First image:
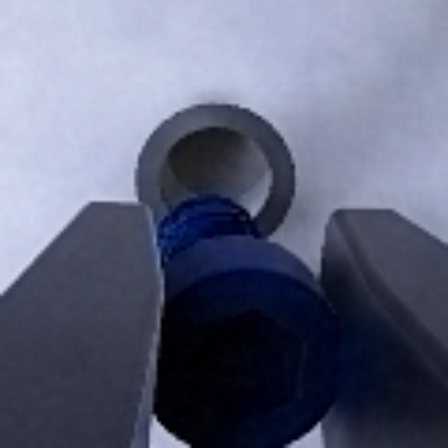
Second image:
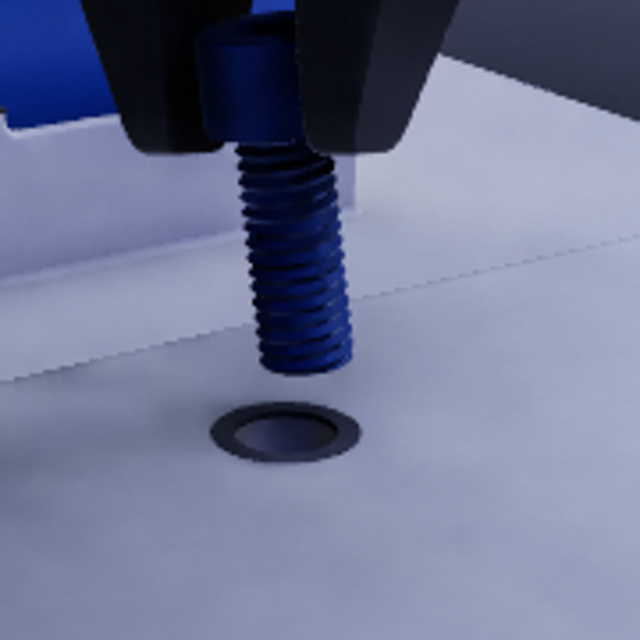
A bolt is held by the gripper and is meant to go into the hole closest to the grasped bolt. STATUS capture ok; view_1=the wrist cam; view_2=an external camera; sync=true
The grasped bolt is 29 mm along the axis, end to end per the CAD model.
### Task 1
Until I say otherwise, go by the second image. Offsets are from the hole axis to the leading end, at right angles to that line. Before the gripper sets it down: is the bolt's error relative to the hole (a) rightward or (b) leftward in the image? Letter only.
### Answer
a
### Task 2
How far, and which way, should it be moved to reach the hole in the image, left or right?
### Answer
2 mm left
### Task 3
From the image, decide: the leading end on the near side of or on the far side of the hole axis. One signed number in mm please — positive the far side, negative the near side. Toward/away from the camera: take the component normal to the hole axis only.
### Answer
3
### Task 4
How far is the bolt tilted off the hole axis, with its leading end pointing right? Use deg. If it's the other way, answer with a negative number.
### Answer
7
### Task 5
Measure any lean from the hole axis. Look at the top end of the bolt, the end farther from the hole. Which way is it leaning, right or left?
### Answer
Left
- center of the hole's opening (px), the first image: [215, 180]
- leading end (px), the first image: [206, 243]
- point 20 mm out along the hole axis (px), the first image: [205, 257]
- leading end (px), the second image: [307, 360]
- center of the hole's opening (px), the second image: [285, 431]
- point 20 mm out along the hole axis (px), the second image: [288, 200]
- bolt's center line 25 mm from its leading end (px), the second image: [276, 68]
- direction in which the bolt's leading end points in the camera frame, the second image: [0.02, 0.93, 0.37]
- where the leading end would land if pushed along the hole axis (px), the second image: [306, 416]
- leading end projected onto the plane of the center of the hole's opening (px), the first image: [208, 225]
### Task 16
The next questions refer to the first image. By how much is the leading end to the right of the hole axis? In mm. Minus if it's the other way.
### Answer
0
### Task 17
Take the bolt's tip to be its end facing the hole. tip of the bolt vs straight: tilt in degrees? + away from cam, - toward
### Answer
+3°
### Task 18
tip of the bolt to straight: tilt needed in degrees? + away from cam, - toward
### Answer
-3°
